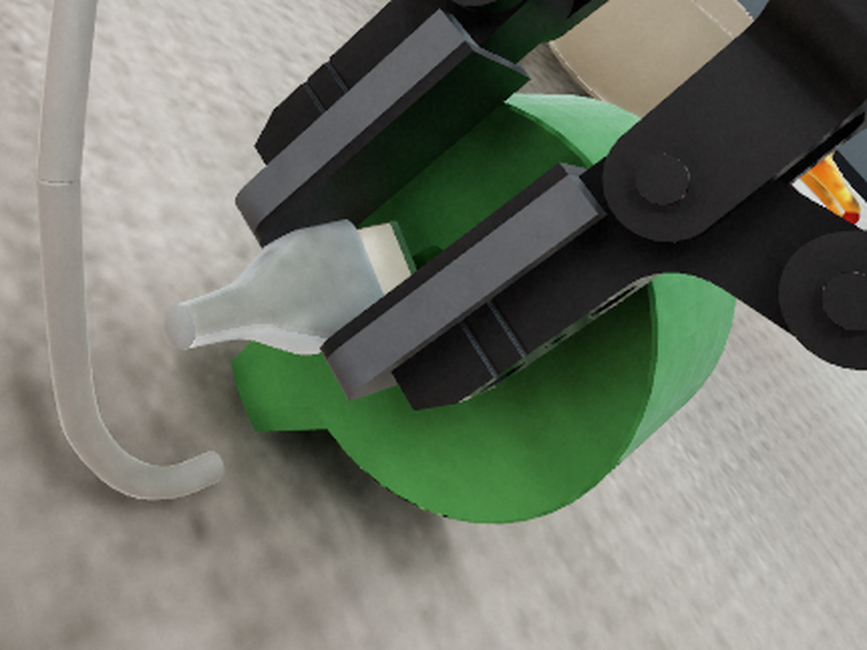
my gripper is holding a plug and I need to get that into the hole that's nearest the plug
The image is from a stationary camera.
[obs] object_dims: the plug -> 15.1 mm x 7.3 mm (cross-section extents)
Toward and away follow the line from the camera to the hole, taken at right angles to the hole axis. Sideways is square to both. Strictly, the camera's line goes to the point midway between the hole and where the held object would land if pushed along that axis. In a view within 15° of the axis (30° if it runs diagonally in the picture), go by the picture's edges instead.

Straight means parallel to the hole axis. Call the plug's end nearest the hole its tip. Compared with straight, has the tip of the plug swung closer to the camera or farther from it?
closer
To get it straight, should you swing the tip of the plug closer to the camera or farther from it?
farther
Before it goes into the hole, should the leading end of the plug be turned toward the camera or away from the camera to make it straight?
away
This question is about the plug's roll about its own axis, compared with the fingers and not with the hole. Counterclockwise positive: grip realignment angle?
+14°
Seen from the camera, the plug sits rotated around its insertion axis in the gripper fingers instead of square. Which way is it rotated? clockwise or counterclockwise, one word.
clockwise
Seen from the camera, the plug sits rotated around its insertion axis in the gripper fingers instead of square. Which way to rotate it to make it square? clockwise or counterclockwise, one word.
counterclockwise
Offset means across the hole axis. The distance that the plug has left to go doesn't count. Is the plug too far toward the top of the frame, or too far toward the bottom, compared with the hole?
Too far toward the top
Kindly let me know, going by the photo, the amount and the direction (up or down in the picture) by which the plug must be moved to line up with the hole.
Down, 7 mm
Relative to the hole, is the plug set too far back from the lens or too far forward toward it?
Too far back from the lens, 3 mm.
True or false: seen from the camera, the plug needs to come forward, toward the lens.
True
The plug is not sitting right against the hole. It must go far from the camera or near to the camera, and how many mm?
Near to the camera, by 3 mm.
